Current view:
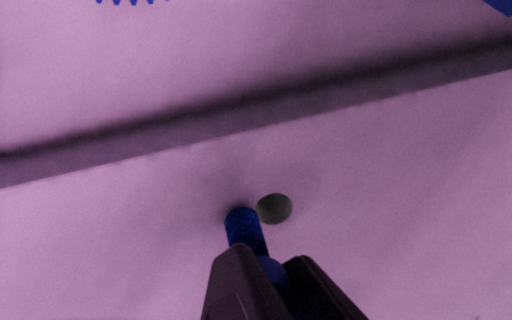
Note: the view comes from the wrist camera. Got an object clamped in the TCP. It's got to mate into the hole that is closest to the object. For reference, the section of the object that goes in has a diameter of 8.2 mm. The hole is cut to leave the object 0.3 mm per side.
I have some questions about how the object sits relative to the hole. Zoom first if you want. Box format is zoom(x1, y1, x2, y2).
zoom(180, 130, 340, 290)
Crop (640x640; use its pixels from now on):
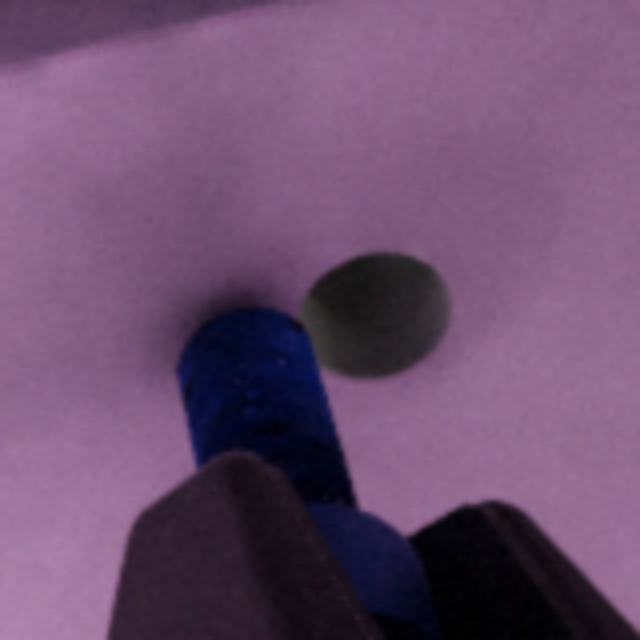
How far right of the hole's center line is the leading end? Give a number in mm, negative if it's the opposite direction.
-8.1
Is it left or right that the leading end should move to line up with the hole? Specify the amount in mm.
right, 8.1 mm
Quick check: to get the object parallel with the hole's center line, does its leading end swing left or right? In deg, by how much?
0°
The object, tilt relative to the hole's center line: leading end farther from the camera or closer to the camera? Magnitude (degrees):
0°
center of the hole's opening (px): (375, 318)
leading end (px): (244, 358)
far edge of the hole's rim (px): (390, 375)
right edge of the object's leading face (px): (311, 339)
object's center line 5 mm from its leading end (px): (256, 412)
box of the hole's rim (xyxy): [301, 256, 449, 377]
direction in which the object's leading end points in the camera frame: [-0.16, -0.53, 0.83]
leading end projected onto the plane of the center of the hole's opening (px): (241, 347)
